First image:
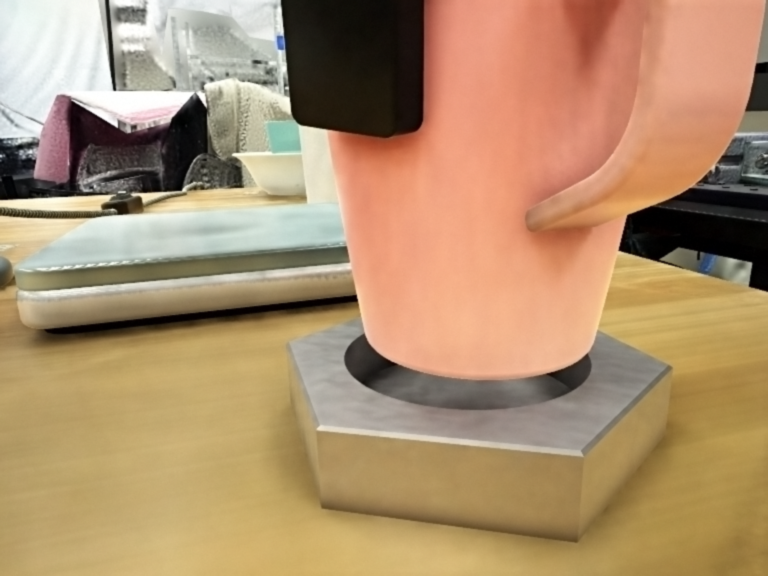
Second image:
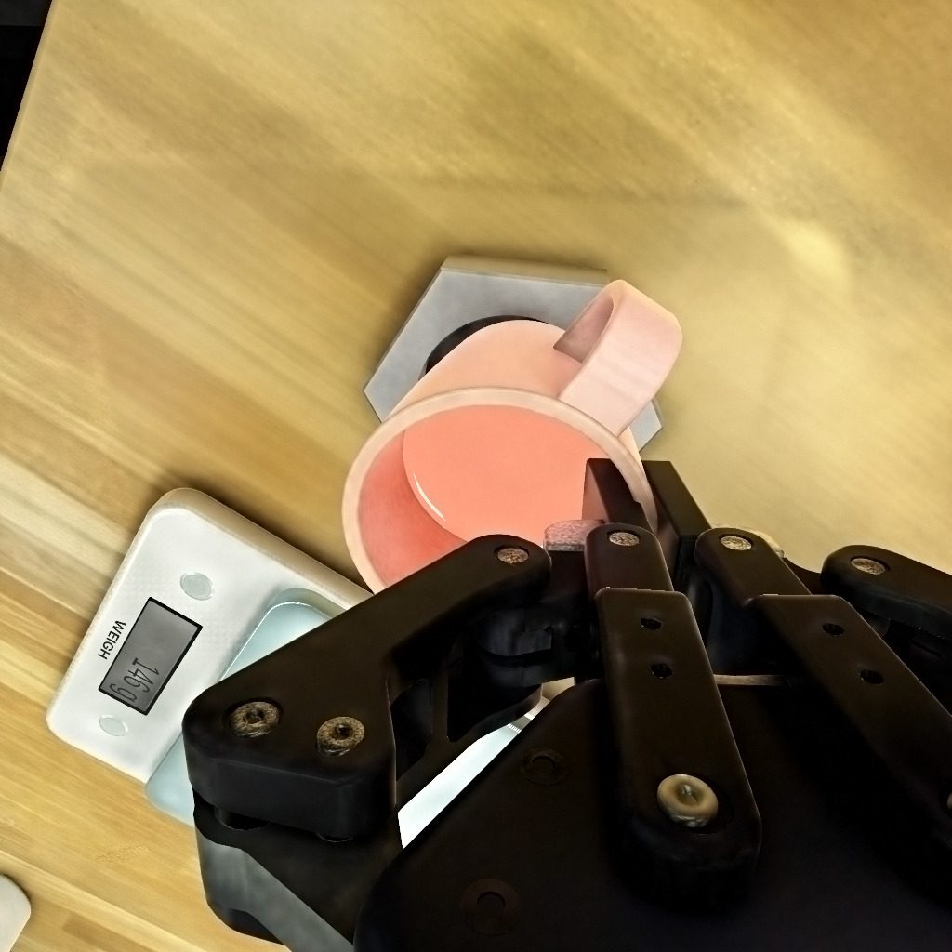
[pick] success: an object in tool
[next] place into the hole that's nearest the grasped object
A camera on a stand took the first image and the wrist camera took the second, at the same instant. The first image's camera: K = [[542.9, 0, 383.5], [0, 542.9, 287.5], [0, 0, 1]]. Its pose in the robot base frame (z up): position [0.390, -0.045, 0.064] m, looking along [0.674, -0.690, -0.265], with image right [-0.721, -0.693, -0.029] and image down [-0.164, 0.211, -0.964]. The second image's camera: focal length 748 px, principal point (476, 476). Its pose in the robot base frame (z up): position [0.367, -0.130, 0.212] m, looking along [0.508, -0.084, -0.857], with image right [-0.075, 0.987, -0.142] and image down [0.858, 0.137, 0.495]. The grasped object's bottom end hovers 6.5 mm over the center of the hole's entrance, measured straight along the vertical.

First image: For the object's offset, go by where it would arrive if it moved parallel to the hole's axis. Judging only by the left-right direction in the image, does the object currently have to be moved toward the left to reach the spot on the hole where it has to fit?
Yes
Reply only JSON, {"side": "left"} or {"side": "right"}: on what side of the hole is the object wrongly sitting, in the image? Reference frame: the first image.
{"side": "right"}
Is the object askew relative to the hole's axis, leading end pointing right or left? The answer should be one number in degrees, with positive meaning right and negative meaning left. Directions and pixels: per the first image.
0
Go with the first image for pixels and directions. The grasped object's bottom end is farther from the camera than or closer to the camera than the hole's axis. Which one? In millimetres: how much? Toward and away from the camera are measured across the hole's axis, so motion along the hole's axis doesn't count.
closer, 6.4 mm
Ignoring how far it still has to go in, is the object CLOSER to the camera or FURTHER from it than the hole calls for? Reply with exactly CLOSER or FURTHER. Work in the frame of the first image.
CLOSER
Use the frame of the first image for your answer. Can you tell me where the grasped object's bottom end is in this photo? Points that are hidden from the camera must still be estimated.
(475, 335)
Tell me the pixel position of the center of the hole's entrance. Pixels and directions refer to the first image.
(463, 352)
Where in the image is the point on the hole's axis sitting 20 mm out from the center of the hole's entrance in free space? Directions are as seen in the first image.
(464, 267)
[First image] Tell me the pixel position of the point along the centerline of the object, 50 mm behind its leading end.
(480, 88)
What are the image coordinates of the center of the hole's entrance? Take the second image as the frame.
(509, 408)
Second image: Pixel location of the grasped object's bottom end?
(523, 401)
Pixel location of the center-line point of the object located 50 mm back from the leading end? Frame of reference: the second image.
(503, 494)
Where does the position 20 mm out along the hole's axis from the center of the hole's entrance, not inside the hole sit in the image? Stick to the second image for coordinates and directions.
(502, 440)
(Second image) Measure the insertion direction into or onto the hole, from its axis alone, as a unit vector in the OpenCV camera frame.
[0.14, -0.49, 0.86]
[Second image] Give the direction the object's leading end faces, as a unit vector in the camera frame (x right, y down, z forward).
[0.14, -0.49, 0.86]
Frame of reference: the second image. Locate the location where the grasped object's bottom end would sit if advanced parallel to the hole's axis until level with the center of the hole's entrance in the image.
(525, 391)
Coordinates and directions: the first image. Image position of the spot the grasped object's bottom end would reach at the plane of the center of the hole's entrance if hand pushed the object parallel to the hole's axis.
(475, 363)
